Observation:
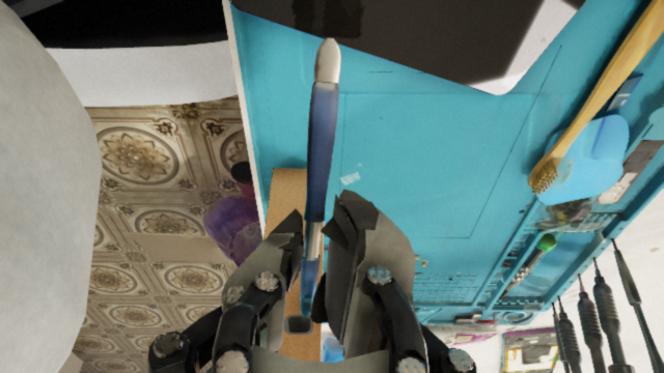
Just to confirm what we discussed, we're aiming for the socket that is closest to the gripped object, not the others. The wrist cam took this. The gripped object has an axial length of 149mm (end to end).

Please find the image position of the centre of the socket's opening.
(298, 324)
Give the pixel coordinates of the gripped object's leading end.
(305, 316)
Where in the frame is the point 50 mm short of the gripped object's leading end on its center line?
(310, 254)
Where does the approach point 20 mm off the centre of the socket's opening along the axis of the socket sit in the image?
(297, 308)
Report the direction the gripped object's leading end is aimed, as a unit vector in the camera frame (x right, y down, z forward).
[-0.09, 0.75, 0.65]
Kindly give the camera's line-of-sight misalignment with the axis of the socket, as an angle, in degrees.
23°
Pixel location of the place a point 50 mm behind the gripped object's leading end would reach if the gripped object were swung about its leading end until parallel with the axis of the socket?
(303, 267)
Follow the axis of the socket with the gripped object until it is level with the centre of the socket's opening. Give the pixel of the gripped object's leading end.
(305, 321)
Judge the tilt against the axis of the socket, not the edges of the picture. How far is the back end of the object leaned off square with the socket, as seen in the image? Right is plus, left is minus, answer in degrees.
4°
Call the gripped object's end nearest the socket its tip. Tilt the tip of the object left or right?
Right
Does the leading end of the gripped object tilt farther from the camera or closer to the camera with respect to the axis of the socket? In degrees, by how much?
closer, 7°
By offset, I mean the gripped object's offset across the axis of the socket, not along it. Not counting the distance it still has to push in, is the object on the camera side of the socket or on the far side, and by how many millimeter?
On the far side, 1.1 mm.
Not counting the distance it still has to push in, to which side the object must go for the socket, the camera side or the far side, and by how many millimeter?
To the camera side, 1.1 mm.
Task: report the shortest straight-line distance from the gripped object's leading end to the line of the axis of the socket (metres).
0.0040 m
